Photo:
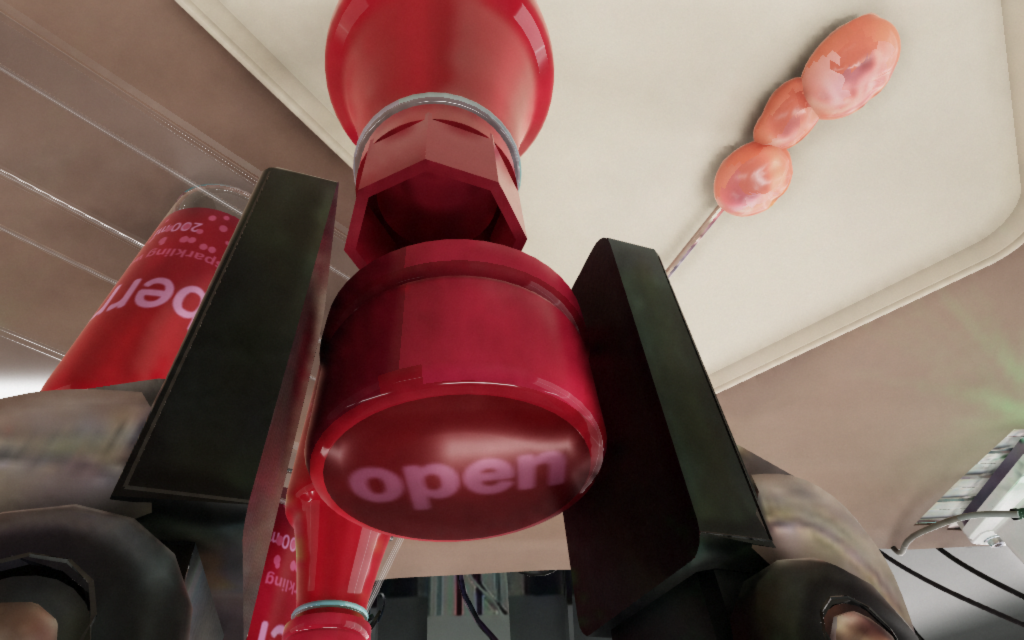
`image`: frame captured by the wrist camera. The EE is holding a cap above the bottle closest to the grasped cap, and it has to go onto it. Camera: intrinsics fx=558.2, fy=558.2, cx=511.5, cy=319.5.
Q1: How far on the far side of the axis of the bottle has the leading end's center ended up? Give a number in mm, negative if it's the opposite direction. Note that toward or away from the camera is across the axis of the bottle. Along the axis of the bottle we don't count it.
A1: 2.7
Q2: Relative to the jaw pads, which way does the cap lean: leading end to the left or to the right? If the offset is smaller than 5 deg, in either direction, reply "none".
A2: none
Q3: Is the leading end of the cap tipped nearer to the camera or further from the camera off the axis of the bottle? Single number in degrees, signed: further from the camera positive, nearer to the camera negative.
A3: -1.4
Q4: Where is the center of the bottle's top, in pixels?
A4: (436, 244)
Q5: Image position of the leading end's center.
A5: (457, 344)
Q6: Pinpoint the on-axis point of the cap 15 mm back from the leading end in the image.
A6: (460, 456)
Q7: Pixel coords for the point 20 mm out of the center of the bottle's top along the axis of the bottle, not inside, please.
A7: (432, 350)
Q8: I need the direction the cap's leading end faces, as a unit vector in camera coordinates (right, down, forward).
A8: [-0.09, -0.68, 0.73]
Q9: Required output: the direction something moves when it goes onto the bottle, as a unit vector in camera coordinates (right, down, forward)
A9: [-0.08, -0.66, 0.74]
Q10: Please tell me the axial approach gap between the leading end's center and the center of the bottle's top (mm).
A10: 16.3 mm
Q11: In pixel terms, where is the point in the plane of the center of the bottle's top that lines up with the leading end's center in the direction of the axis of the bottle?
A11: (456, 261)
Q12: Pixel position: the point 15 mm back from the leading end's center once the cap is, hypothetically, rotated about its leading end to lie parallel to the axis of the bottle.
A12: (459, 454)
